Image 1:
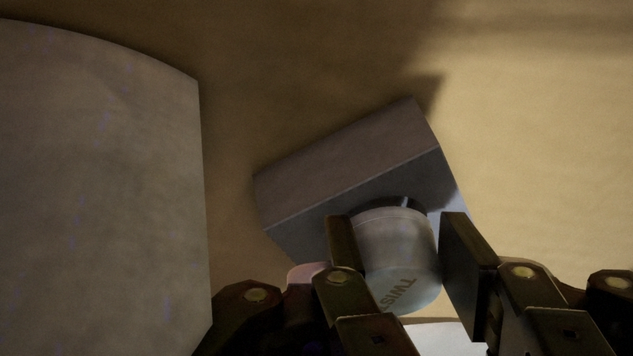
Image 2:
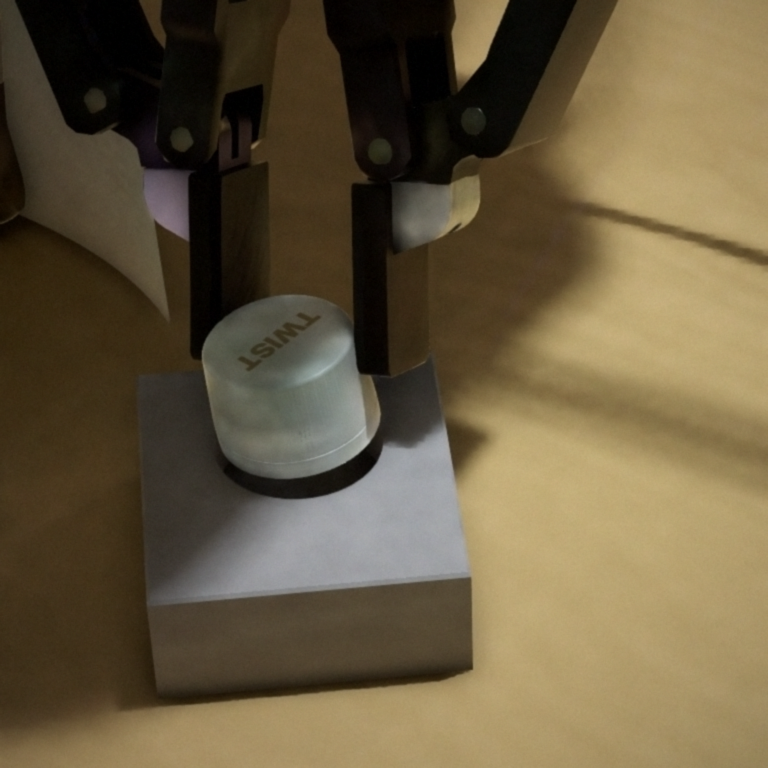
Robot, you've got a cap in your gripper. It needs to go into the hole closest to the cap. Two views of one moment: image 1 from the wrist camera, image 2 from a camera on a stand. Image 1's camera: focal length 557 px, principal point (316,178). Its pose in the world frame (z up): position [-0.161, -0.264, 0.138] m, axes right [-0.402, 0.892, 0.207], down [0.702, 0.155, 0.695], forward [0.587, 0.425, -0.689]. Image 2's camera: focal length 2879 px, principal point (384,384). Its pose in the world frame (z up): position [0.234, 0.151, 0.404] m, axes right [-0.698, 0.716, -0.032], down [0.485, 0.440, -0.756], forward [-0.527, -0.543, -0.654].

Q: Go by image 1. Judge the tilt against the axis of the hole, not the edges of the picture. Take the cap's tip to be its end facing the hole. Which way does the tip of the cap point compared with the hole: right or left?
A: Right

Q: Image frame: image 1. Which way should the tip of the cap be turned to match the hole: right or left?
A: Left

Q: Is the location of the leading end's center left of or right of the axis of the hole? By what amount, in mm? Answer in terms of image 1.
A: Right, 0.4 mm

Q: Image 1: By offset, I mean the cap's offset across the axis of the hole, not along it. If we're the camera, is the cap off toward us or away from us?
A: toward us
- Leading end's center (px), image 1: (383,237)
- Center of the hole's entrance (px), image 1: (379,229)
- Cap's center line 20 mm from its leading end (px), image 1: (393,289)
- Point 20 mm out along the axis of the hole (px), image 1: (397,278)
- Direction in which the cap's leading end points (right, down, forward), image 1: [-0.08, -0.73, 0.68]
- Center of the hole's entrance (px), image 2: (298,442)
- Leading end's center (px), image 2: (299,424)
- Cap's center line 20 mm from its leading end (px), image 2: (280,346)
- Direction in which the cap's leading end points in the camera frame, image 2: [0.16, 0.76, 0.63]
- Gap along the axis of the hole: 4.0 mm
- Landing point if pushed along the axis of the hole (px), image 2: (300,439)
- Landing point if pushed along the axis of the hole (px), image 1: (379,228)

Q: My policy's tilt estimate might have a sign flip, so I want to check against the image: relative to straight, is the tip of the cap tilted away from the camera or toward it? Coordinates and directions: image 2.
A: The tip is tilted toward the camera.

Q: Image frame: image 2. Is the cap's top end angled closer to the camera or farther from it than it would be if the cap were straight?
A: It's angled farther from the camera.
